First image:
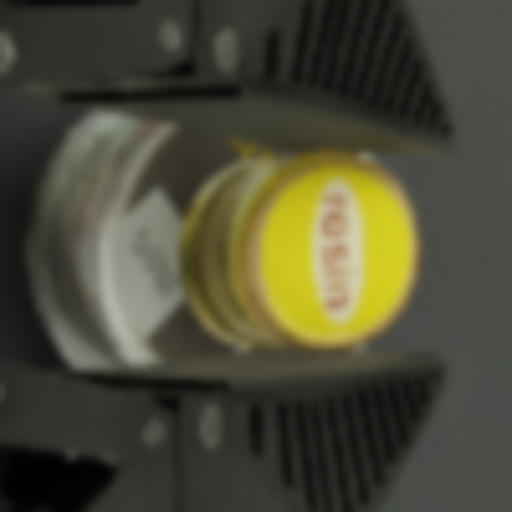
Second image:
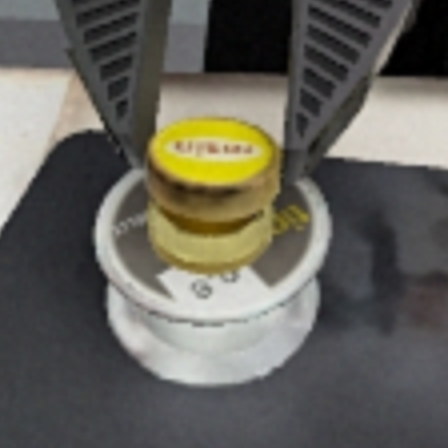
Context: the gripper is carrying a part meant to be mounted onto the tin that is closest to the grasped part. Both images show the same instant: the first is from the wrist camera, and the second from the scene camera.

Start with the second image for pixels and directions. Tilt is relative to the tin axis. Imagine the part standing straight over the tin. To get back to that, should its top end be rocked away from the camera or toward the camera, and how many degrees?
Toward the camera, 10 degrees.

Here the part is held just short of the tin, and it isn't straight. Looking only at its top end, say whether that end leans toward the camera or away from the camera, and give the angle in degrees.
Away from the camera, 10°

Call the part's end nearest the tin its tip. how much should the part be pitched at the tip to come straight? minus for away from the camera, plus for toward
-10°
